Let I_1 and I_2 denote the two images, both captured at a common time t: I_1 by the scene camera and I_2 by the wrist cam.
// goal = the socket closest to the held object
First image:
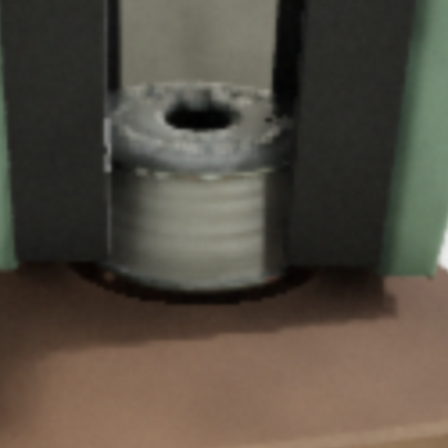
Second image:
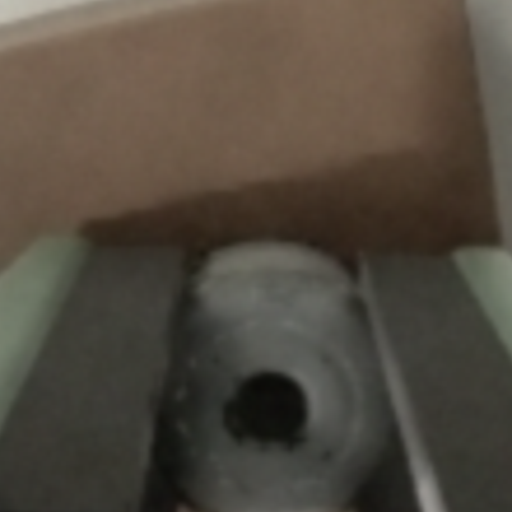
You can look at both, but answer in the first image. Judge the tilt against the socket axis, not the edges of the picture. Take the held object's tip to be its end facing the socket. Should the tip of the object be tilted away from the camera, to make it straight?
No
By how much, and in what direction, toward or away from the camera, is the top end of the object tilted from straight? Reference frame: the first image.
4.6° toward the camera
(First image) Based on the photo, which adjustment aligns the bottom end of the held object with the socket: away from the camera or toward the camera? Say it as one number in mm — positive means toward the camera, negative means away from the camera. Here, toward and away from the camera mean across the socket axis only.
-2
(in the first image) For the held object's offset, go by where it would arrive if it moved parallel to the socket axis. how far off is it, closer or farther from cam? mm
closer, 2 mm
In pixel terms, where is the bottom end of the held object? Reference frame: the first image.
(194, 238)
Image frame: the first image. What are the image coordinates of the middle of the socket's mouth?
(193, 245)
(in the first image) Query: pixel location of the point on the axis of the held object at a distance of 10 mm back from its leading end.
(197, 136)
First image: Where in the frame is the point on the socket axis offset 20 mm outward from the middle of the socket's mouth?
(200, 30)
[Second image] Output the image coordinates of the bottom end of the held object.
(268, 361)
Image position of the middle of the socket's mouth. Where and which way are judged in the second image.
(267, 371)
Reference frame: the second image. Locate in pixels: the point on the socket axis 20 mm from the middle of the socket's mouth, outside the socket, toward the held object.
(269, 479)
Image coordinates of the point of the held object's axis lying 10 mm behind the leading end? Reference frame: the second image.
(269, 401)
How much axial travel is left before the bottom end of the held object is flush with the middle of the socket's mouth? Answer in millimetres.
1 mm
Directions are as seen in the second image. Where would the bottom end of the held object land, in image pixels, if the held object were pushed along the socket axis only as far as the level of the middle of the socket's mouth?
(268, 355)
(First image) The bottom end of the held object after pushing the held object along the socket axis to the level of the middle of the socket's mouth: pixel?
(194, 252)
